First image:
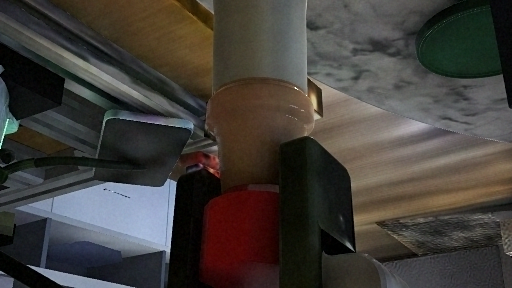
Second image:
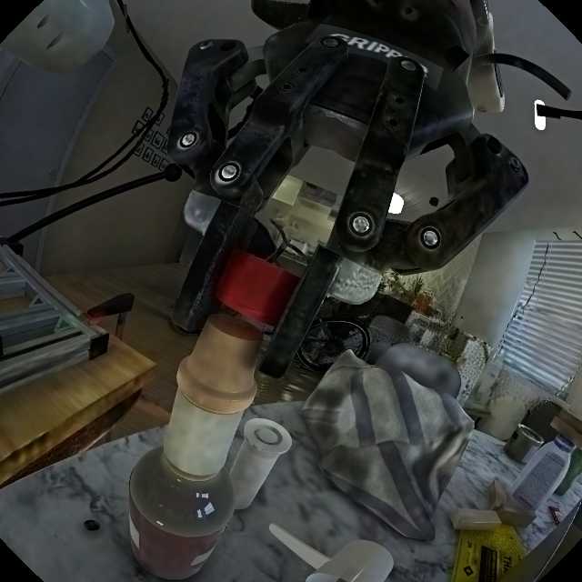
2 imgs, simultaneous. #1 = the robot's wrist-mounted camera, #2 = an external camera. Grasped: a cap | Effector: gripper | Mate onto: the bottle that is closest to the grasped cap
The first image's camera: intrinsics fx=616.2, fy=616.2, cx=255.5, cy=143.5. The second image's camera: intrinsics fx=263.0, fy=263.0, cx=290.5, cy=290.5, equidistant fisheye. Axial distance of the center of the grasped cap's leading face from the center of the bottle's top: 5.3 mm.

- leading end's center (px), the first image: (257, 213)
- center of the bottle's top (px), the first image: (259, 196)
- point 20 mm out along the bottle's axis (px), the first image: (259, 283)
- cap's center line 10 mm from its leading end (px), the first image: (256, 256)
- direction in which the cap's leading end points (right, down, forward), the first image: [0.03, -0.87, 0.50]
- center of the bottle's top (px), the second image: (236, 326)
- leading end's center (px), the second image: (250, 310)
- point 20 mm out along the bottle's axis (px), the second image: (259, 263)
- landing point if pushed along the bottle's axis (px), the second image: (244, 325)
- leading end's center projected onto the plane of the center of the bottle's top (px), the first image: (258, 190)
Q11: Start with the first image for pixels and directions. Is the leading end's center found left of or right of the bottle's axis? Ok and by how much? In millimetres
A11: 0 mm
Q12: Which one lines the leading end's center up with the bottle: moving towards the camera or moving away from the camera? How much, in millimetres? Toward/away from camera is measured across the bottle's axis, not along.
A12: 4 mm away
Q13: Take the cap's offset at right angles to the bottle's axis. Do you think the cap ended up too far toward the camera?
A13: Yes
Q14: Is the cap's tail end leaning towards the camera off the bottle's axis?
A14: yes
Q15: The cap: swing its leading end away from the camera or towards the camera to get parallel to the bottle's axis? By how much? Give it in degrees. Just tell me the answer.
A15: 7° towards
